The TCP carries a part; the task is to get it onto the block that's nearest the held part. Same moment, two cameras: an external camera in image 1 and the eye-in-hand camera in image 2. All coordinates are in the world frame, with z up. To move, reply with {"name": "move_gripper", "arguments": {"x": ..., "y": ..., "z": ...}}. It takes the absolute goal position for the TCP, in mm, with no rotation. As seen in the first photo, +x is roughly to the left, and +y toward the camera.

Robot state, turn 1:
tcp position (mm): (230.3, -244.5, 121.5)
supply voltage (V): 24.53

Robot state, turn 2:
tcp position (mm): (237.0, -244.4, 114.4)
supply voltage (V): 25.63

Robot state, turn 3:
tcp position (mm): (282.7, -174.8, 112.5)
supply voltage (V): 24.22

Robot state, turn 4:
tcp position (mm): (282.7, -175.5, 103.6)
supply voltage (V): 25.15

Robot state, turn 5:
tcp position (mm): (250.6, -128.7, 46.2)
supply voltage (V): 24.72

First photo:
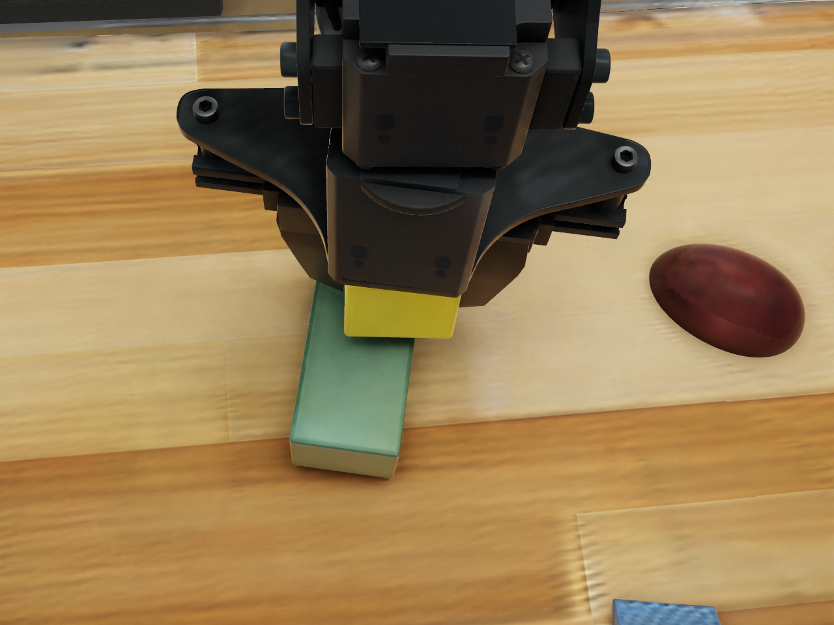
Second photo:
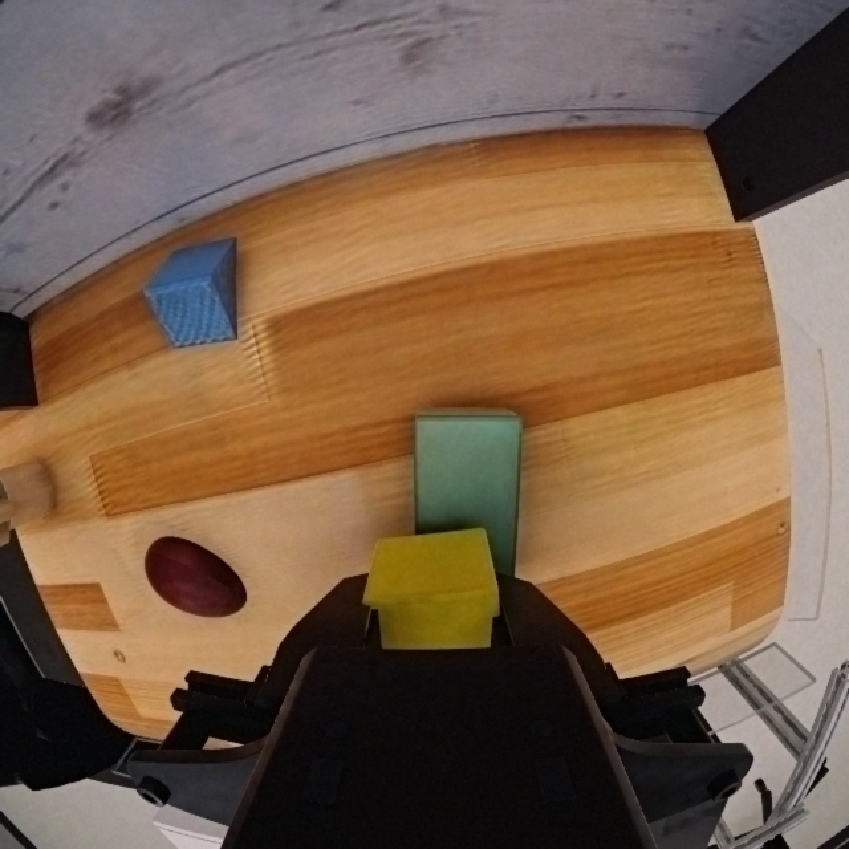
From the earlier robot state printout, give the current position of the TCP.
(250.6, -128.7, 46.2)
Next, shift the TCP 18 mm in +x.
{"name": "move_gripper", "arguments": {"x": 268.6, "y": -128.7, "z": 46.2}}
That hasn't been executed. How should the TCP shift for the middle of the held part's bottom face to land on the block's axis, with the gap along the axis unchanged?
{"name": "move_gripper", "arguments": {"x": 258.9, "y": -114.2, "z": 46.2}}
